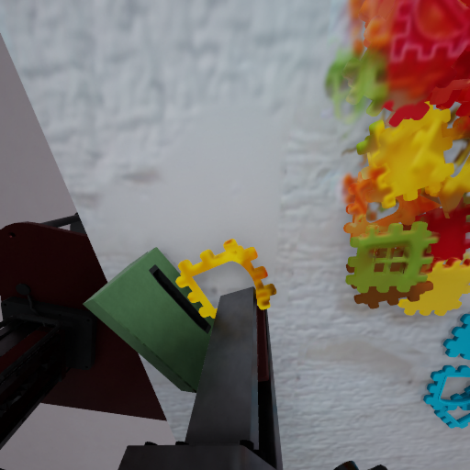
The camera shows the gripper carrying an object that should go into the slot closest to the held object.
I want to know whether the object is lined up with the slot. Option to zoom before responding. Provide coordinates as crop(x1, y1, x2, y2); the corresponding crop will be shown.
crop(120, 220, 290, 390)
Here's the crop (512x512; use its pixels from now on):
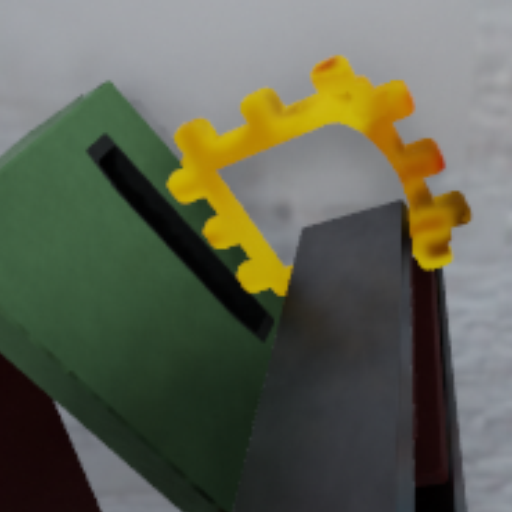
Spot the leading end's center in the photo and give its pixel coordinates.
x=209, y=237
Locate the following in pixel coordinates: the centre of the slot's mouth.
x=187, y=244
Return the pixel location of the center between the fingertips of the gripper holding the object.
x=372, y=251
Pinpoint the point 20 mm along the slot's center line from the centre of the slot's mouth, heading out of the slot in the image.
x=246, y=228
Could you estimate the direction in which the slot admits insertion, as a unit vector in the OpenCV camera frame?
[-0.77, 0.36, 0.53]
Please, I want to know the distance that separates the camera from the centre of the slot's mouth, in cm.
13.5 cm
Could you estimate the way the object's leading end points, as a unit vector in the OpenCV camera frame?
[-0.89, 0.40, 0.23]
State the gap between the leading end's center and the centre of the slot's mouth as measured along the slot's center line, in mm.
8.5 mm
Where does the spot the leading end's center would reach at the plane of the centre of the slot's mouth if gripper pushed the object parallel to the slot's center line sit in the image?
x=185, y=243
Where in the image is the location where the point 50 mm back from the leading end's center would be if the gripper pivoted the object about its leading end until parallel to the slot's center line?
x=397, y=186
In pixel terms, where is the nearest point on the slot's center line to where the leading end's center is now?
x=211, y=238
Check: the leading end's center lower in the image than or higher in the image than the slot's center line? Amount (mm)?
Higher, 0.3 mm
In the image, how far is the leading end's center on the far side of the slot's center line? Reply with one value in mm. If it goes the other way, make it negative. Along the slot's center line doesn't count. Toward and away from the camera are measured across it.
-0.3
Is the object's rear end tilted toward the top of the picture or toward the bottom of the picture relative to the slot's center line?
Up
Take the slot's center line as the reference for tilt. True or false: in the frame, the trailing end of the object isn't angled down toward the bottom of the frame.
True
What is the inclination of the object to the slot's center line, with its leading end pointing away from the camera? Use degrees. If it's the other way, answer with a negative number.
-18
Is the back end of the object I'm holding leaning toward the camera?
No.
